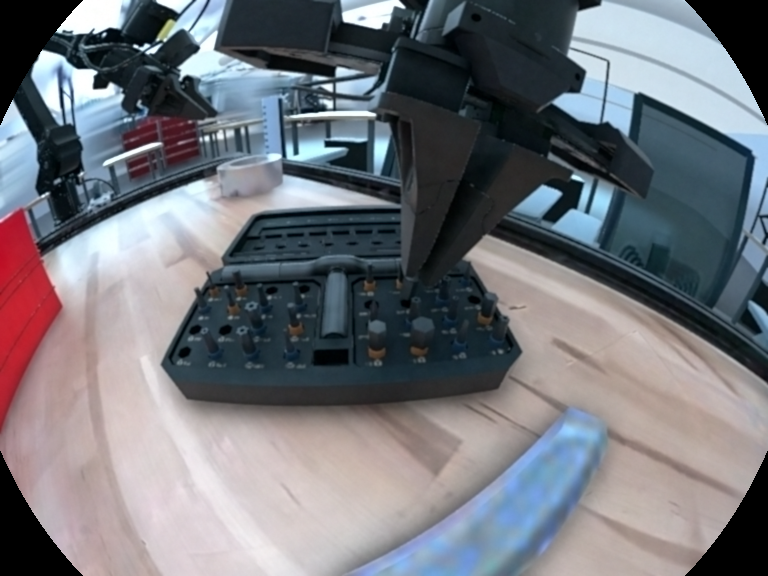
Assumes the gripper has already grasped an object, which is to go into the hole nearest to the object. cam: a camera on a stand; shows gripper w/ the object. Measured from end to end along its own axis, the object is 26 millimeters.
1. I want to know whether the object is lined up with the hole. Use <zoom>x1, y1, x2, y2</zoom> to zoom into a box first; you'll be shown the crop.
<zoom>370, 240, 470, 340</zoom>
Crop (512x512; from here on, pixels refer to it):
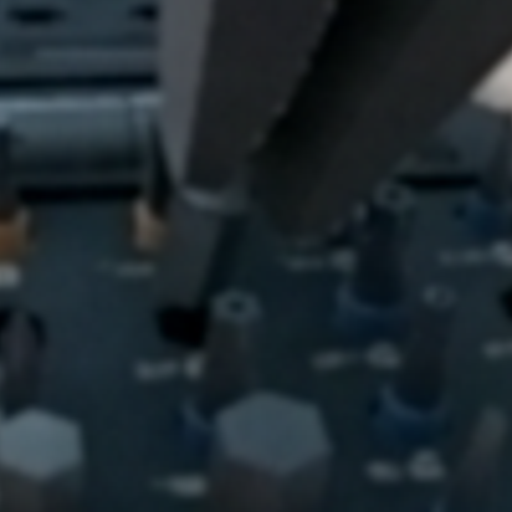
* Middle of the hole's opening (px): (193, 323)
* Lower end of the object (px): (183, 295)
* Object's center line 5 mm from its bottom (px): (198, 246)
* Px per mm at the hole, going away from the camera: 6.5
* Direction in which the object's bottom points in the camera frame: [-0.25, 0.90, 0.36]
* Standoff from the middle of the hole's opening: 5.4 mm
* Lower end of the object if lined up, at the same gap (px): (197, 279)
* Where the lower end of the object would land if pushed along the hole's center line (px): (179, 339)
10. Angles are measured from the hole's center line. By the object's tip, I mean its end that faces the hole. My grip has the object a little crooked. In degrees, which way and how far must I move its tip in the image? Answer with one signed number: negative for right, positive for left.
-11.0°
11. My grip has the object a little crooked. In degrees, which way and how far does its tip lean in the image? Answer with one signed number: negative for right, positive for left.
11.0°
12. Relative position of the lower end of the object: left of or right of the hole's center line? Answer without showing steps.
Left
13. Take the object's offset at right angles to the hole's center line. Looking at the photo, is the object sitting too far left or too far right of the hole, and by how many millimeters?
Too far left, 1.2 mm
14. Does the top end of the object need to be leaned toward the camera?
Yes
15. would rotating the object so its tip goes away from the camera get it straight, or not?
yes
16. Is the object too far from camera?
No
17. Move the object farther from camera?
Yes
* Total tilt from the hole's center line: 19.5°
